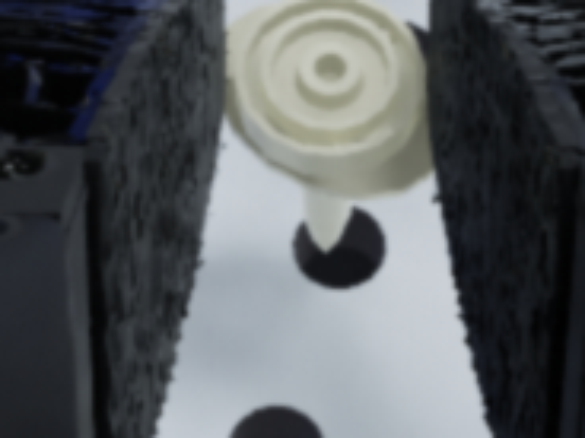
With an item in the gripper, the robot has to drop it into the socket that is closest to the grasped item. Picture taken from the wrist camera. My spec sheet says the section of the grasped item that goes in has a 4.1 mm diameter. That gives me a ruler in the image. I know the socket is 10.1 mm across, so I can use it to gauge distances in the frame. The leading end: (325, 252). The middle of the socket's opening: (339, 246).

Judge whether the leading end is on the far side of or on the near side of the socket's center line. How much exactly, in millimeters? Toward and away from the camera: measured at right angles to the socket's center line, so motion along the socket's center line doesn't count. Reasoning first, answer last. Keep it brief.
Leading end at (325, 252), socket at (339, 246)
Gap along the axis ≈ 1.7 mm
Pushed straight in, it lands at (325, 259)
Its miss has a component of 12.7 px to the near side
Scale that way ≈ 8.36 px/mm
Offset = 12.7 / 8.36 = 1.5 mm
Answer: 1.5 mm to the near side
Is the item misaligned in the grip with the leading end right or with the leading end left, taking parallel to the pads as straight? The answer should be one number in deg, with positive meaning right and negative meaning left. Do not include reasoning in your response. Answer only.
0
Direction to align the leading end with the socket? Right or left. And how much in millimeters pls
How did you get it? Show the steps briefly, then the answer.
Leading end at (325, 252), socket at (339, 246)
Gap along the axis ≈ 1.7 mm
Pushed straight in, it lands at (325, 259)
Its miss has a component of 14.5 px left
Scale that way ≈ 9.22 px/mm
Offset = 14.5 / 9.22 = 1.6 mm
Answer: 1.6 mm right
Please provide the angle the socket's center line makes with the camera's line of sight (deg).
25
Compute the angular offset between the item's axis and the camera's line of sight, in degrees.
25
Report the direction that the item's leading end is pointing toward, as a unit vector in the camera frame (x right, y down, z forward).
[-0.02, 0.40, 0.92]
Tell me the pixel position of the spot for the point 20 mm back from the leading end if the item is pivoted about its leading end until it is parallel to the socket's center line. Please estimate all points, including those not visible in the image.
(322, 166)
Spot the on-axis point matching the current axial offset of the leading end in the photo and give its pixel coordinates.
(339, 239)
